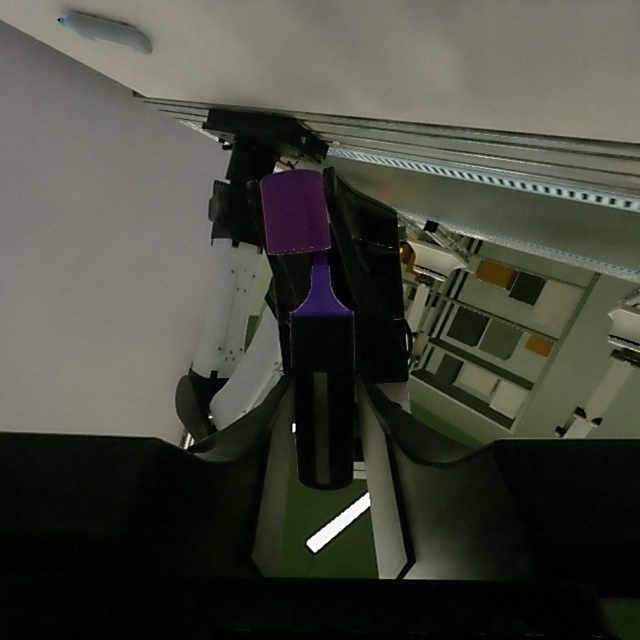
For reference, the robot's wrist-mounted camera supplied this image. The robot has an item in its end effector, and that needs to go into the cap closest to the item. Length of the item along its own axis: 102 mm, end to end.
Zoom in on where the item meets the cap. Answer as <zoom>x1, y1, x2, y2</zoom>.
<zoom>200, 200, 390, 390</zoom>
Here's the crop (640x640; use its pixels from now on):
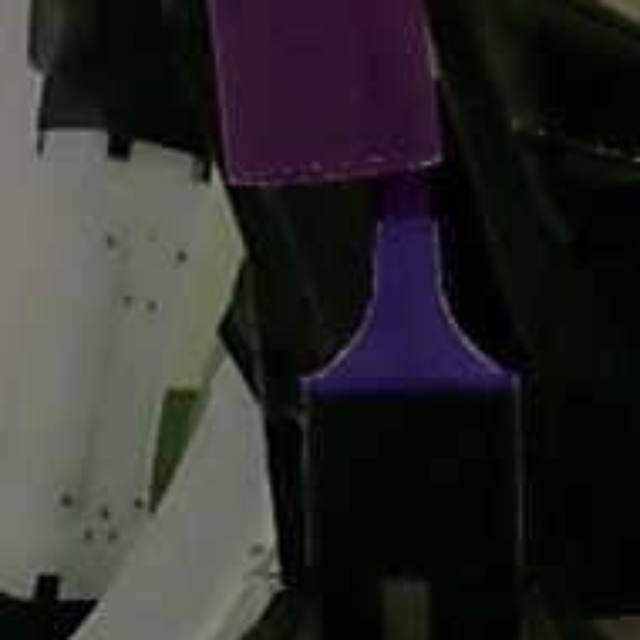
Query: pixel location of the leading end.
(406, 169)
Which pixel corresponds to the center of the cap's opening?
(335, 171)
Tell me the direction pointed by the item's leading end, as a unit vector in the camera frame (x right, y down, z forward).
[-0.02, -1.00, -0.04]
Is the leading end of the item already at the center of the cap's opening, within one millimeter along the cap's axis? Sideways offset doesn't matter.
Yes
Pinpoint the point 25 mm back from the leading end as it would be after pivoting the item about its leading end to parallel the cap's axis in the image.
(426, 366)
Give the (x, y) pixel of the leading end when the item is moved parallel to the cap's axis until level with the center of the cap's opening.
(405, 164)
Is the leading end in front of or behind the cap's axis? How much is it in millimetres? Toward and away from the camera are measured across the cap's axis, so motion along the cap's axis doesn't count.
Unclear from this view: somewhere between 8 mm in front and 8 mm behind. A closer look or another angle would help.
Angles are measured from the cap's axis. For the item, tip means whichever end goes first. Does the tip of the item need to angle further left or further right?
Further left
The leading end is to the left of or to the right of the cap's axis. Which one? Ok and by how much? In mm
9 mm right
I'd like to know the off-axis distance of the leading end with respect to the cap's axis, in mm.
9
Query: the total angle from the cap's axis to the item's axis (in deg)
6.0
